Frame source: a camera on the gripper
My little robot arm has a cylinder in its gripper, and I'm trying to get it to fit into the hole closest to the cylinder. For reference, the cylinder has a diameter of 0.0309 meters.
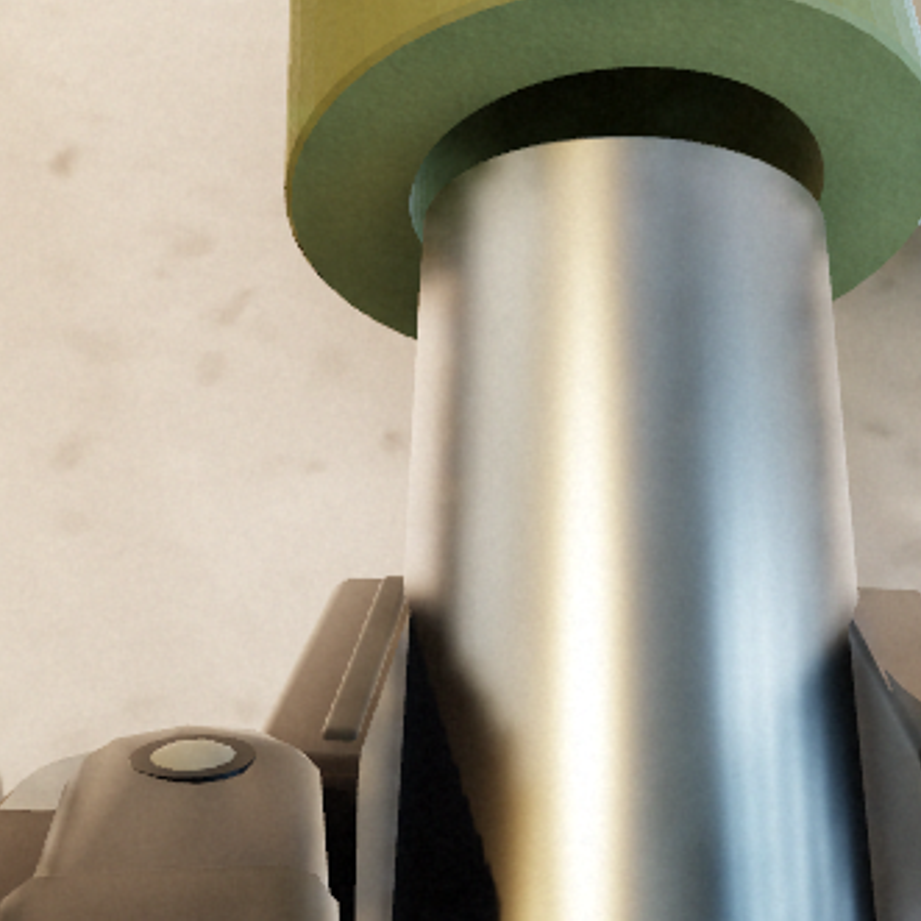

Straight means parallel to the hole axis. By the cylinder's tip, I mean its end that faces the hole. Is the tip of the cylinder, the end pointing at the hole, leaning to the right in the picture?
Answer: Yes
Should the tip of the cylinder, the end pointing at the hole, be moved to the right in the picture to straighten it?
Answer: No
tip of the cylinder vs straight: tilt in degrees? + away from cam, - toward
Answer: -7.6°
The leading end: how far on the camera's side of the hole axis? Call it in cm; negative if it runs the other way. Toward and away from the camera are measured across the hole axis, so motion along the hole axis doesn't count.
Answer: -0.03
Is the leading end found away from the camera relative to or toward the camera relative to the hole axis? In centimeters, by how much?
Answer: 0.03 cm away
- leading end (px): (622, 231)
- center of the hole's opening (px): (617, 198)
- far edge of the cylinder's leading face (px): (635, 313)
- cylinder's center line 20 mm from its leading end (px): (626, 490)
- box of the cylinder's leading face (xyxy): [423, 134, 822, 313]
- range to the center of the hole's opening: 14.7 cm
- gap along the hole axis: 0.29 cm
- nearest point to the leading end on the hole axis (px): (621, 229)
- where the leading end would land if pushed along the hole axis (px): (618, 200)
